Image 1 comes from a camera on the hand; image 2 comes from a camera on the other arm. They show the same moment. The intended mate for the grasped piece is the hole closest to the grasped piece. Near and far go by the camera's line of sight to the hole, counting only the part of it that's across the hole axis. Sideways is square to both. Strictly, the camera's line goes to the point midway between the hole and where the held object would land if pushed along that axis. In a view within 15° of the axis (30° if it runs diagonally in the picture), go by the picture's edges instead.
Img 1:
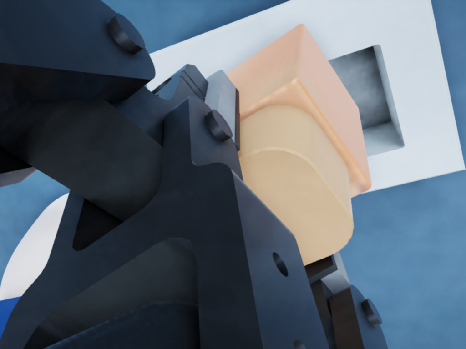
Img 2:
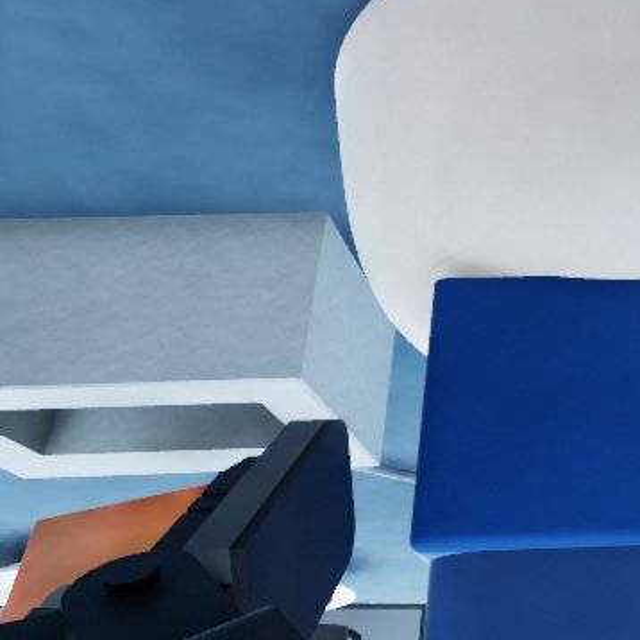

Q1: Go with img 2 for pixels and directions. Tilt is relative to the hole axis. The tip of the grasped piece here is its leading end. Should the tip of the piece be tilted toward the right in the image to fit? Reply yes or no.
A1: no
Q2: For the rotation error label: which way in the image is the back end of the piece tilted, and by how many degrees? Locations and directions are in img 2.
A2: Left, 3°
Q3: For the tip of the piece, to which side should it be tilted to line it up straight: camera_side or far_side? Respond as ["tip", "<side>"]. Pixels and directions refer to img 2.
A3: ["tip", "camera_side"]
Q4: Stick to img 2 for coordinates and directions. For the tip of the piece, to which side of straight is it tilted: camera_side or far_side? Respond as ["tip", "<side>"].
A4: ["tip", "far_side"]
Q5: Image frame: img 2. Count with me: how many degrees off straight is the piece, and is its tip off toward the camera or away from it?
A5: 12 degrees, away from the camera.
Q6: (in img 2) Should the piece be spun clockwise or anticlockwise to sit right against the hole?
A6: clockwise
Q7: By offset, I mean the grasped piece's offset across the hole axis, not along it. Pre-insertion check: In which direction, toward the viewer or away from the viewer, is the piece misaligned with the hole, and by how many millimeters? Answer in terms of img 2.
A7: Away from the viewer, 4.4 mm
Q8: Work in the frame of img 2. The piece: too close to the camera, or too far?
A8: Too far
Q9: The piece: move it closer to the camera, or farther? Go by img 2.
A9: Closer
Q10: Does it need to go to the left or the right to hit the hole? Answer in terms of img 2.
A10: left
